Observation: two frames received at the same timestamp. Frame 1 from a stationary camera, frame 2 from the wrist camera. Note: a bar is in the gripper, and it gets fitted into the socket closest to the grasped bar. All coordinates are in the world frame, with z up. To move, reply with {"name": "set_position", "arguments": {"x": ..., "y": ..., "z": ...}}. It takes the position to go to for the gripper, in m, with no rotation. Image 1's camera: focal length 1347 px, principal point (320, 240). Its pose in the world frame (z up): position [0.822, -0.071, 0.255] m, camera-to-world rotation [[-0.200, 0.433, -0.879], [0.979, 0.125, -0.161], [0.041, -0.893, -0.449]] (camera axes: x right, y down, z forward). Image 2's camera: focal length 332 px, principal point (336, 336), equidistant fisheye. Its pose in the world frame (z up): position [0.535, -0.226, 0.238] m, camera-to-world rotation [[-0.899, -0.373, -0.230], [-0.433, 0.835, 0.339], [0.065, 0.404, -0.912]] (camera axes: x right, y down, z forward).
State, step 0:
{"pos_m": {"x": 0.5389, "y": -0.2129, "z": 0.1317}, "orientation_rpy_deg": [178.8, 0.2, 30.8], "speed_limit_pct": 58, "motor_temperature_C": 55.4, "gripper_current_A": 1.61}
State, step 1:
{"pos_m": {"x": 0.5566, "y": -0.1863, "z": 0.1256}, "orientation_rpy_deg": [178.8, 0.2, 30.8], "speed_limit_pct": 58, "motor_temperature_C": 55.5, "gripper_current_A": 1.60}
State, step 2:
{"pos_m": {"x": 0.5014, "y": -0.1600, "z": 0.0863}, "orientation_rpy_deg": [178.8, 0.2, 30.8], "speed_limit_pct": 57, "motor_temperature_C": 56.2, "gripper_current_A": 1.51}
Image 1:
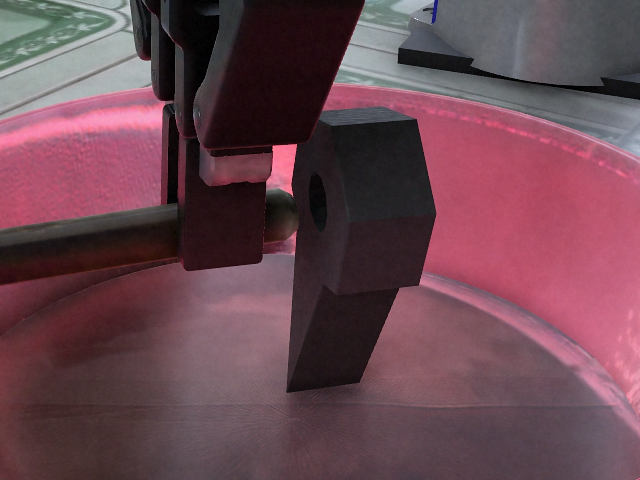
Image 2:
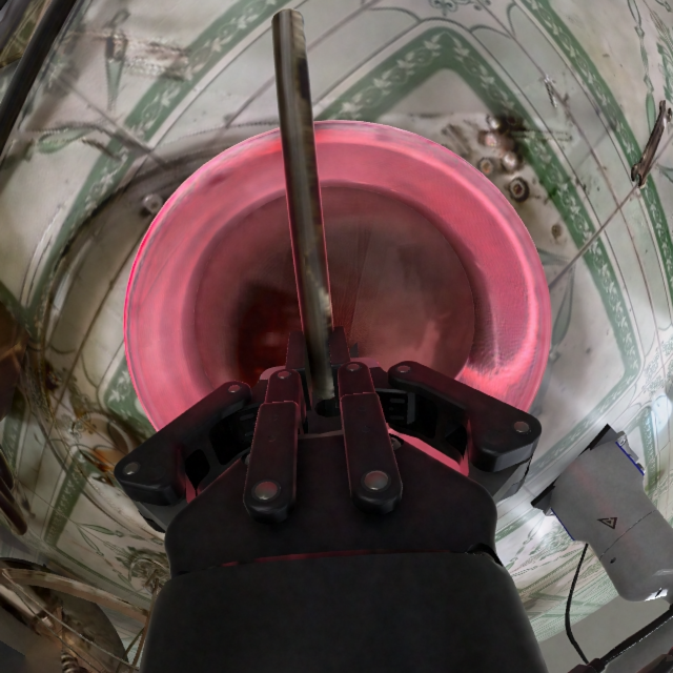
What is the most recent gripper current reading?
1.51 A

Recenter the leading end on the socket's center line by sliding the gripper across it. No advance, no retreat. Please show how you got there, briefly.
Now at {"x": 0.5014, "y": -0.1600, "z": 0.0863}
Move by {"x": -0.0016, "y": -0.0009, "z": 0.0015}
x: 0.5014 - 0.0016 = 0.4998
y: -0.1600 - 0.0009 = -0.1609
z: 0.0863 + 0.0015 = 0.0878
=> {"name": "set_position", "arguments": {"x": 0.4998, "y": -0.1609, "z": 0.0878}}
